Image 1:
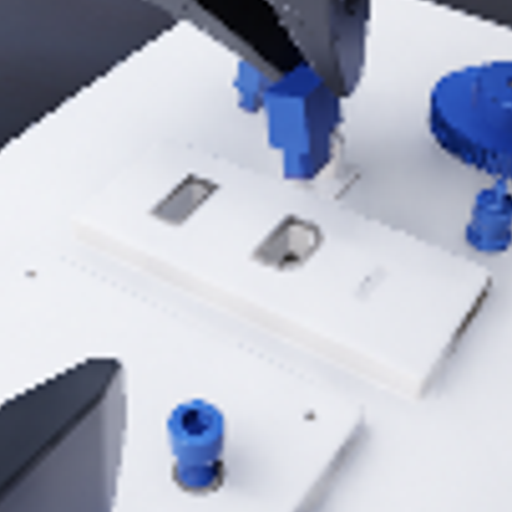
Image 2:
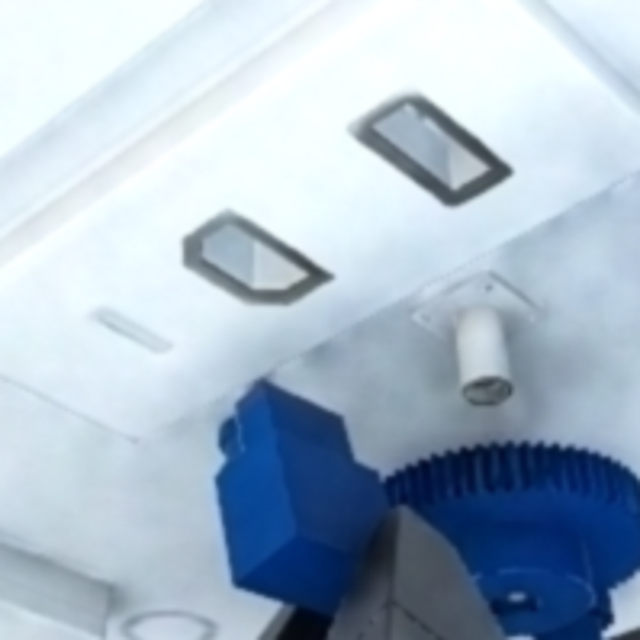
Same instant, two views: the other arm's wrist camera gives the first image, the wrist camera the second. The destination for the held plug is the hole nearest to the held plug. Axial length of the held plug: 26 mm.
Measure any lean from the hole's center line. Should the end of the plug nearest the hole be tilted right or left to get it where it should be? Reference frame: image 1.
left

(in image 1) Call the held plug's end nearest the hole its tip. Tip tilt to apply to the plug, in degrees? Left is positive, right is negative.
+10°

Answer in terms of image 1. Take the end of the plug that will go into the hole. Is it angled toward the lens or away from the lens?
Toward the lens

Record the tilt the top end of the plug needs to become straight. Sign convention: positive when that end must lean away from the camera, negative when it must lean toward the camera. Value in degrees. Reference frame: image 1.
-9°

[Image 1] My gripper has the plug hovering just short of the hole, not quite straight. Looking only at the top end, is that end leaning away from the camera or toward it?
Away from the camera.

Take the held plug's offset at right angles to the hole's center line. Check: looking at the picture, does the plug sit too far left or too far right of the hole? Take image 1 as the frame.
Too far right

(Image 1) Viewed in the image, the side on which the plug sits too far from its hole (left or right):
Right

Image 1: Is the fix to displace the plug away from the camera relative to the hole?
No

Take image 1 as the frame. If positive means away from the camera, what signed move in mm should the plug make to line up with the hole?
-7.5 mm
